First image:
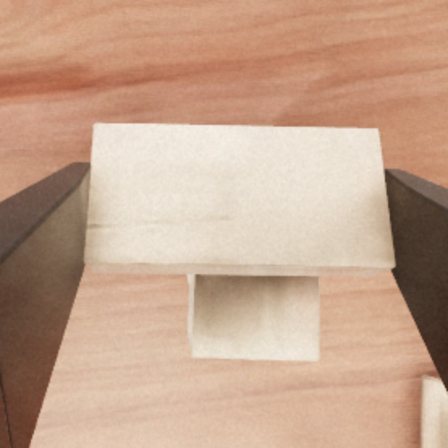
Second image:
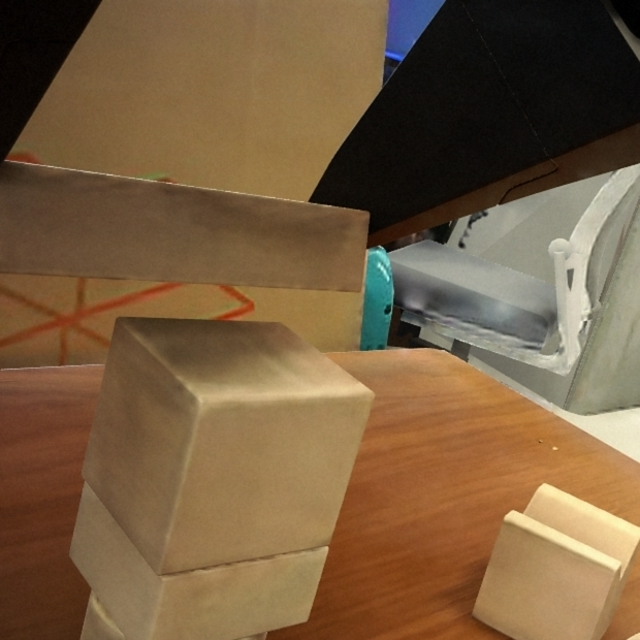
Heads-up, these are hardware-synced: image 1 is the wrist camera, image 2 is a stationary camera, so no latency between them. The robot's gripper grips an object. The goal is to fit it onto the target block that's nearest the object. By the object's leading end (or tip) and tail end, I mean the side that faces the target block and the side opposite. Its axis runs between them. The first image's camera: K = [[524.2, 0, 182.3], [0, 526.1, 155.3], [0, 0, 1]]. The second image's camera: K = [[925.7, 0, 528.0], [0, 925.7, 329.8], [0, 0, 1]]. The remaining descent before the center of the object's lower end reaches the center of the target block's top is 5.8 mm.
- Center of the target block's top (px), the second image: x=247, y=354
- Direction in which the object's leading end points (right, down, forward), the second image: [-0.14, 0.98, 0.11]
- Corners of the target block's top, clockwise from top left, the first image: x=192, y=229, x=320, y=231, x=321, y=362, x=190, y=361
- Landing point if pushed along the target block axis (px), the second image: x=149, y=305
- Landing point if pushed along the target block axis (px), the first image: x=228, y=210

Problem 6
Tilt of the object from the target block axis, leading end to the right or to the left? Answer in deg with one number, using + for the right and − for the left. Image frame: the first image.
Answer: 0
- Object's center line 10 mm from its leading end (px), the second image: x=163, y=209
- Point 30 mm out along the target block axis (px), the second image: x=295, y=168
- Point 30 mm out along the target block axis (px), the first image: x=284, y=319
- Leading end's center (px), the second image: x=157, y=271
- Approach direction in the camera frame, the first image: [-0.02, 0.12, 0.99]
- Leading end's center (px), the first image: x=231, y=209

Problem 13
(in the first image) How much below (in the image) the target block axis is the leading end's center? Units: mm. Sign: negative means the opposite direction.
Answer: -19.7
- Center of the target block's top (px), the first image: x=256, y=295

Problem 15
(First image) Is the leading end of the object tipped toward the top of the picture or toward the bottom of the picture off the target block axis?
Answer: Down

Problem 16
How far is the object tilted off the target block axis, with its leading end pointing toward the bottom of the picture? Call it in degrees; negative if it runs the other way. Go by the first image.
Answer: 13
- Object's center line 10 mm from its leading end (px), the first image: x=236, y=197

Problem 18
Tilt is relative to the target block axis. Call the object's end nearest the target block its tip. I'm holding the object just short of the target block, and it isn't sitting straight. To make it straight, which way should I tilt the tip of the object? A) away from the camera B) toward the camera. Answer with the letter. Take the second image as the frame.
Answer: A

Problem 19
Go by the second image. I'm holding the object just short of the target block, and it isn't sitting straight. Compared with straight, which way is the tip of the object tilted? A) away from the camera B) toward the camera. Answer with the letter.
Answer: B
